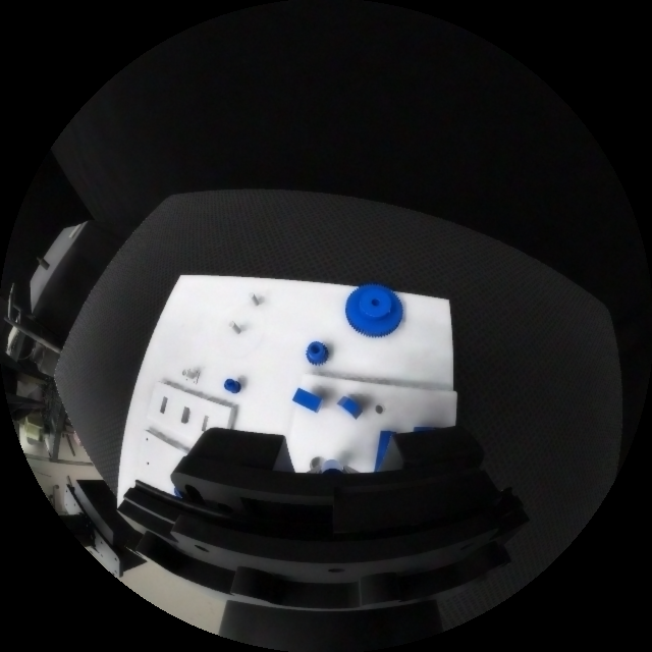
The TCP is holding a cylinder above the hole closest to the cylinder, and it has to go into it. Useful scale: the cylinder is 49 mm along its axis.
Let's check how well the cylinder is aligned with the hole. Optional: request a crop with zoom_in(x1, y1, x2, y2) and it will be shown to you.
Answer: zoom_in(280, 420, 390, 530)
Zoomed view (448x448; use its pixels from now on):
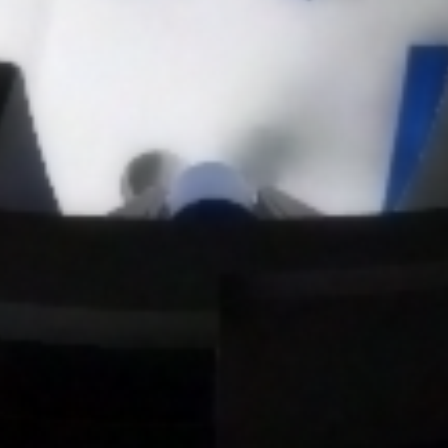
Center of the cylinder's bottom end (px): (210, 198)
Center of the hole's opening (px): (160, 187)
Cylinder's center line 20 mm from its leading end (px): (211, 215)
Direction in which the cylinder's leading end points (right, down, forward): [0.01, 0.45, 0.89]
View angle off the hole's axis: 11°
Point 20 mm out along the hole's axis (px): (149, 203)
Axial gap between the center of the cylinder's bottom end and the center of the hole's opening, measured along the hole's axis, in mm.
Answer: Hard to tell from nearly end-on: probably 3 to 24 mm. A look from the side would settle it.
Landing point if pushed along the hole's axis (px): (213, 188)
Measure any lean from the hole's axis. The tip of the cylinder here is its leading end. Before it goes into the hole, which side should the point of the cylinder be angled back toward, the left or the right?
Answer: It should be angled back toward the right.
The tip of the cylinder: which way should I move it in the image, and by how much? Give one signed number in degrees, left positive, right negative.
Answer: -3°
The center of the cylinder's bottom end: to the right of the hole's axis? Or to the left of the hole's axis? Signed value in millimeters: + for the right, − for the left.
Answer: 11
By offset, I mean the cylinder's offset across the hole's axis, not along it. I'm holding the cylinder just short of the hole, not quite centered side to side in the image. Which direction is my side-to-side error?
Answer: Rightward.
